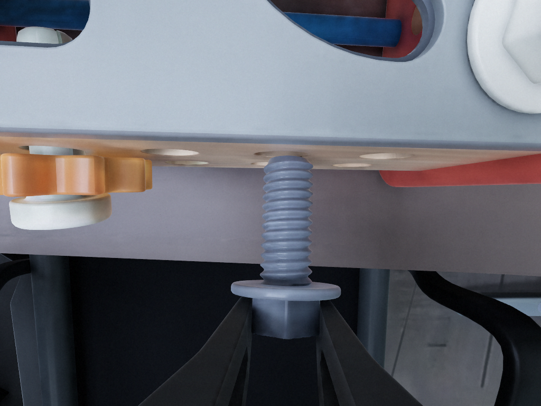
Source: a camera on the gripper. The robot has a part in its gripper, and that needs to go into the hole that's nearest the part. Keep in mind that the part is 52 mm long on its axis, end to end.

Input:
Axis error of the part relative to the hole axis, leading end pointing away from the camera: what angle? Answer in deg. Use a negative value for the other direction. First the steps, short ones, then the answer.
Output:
Leading end at (289, 161)
50 mm back along its center line: (286, 323)
If it were straight, that would be at (288, 316)
The difference has a component of 9.7 px closer to the camera
At about 1.15 px/mm, that's 9.7 / 1.15 = 8.4 mm
Its back end leans asin(8.4 / 50) = 10° that way, so its leading end points farther from the camera
Answer: 10

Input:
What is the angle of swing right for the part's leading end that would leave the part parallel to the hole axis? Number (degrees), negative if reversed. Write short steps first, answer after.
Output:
Leading end at (289, 161)
50 mm back along its center line: (286, 323)
If it were straight, that would be at (288, 316)
The difference has a component of 2.5 px left
At about 3.22 px/mm, that's 2.5 / 3.22 = 0.8 mm
Its back end leans asin(0.8 / 50) = 1° that way, so its leading end points right
Answer: -1

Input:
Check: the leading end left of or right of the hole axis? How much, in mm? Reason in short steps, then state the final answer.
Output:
Leading end at (289, 161), hole at (281, 154)
Gap along the axis ≈ 2.2 mm
Pushed straight in, it lands at (290, 154)
Its miss has a component of 8.8 px right
Scale that way ≈ 3.12 px/mm
Offset = 8.8 / 3.12 = 2.8 mm
Answer: right, 2.8 mm

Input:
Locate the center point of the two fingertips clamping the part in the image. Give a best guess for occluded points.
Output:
(284, 311)

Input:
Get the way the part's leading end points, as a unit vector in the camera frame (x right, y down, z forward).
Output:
[0.03, -0.99, 0.15]

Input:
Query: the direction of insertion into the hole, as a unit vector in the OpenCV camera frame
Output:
[0.01, -1.00, -0.02]

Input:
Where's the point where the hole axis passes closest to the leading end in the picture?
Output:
(281, 161)
